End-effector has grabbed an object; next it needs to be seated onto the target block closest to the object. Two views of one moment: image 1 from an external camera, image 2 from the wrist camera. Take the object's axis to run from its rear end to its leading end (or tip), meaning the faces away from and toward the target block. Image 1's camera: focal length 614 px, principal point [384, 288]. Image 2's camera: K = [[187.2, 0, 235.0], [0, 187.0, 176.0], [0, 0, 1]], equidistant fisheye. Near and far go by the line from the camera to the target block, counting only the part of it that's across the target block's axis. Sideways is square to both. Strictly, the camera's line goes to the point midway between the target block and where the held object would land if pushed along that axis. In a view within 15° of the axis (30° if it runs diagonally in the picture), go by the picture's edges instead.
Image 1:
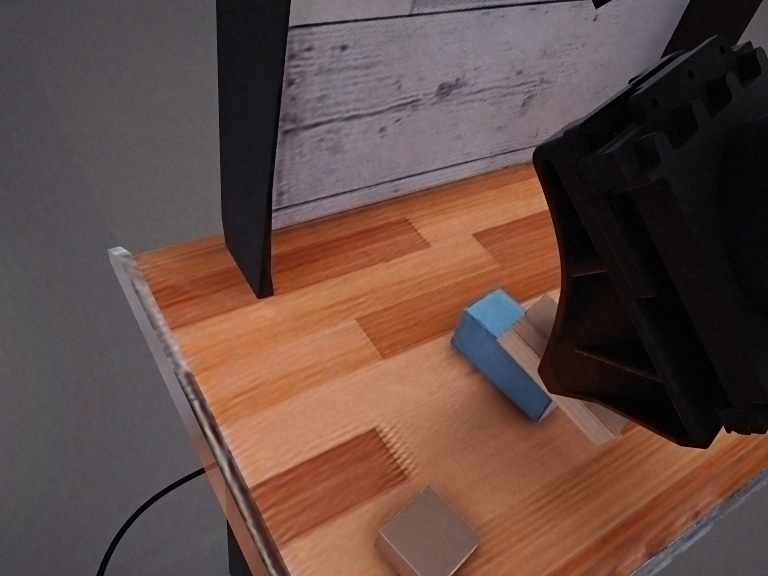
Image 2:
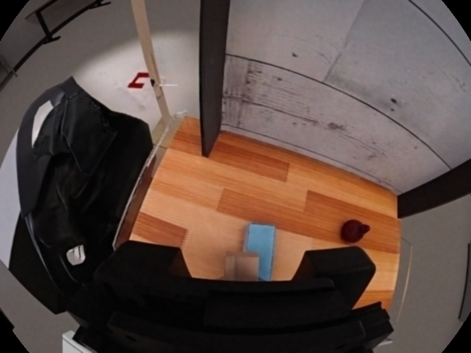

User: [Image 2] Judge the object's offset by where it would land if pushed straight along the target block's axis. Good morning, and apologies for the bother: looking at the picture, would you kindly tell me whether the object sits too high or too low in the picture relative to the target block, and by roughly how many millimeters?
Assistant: Too low, by 25.8 mm
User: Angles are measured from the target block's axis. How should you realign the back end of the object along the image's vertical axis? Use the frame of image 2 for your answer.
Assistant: Tilt it up
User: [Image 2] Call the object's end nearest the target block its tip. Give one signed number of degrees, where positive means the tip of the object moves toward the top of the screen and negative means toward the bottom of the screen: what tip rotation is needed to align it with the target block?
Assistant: -15
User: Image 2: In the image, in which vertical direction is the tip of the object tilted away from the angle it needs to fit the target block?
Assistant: Up
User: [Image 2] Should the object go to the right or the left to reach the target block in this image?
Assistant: The right
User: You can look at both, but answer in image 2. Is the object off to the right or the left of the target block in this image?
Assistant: The left
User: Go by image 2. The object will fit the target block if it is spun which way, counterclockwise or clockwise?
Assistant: clockwise
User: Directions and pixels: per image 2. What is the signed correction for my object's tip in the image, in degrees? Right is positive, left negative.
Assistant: -8°
